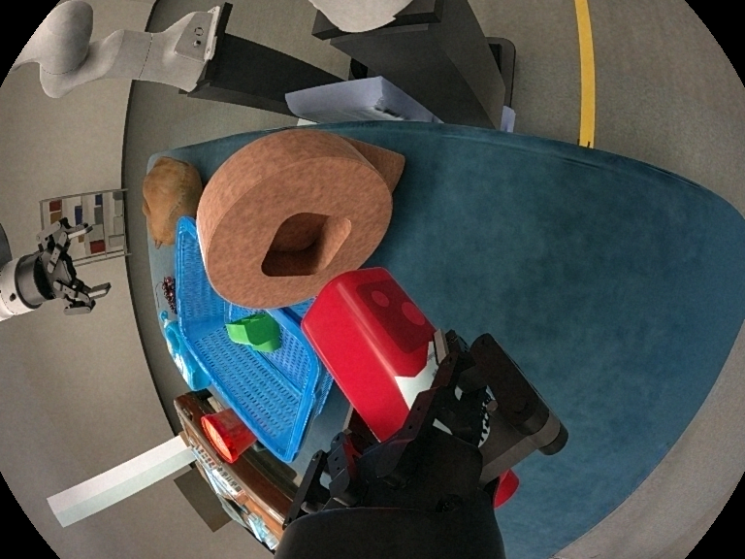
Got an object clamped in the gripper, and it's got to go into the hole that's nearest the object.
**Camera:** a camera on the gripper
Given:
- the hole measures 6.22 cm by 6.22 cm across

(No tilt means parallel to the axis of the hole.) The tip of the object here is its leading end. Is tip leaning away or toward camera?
toward
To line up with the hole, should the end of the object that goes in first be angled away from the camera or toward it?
away
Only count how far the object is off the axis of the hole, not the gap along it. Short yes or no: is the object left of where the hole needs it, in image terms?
No
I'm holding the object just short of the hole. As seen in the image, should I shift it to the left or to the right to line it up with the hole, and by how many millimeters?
To the left, 4.4 mm
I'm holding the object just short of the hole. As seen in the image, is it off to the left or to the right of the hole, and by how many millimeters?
To the right, 4.4 mm
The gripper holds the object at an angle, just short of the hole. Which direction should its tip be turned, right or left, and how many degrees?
Right, 5 degrees
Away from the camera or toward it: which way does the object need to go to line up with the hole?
toward
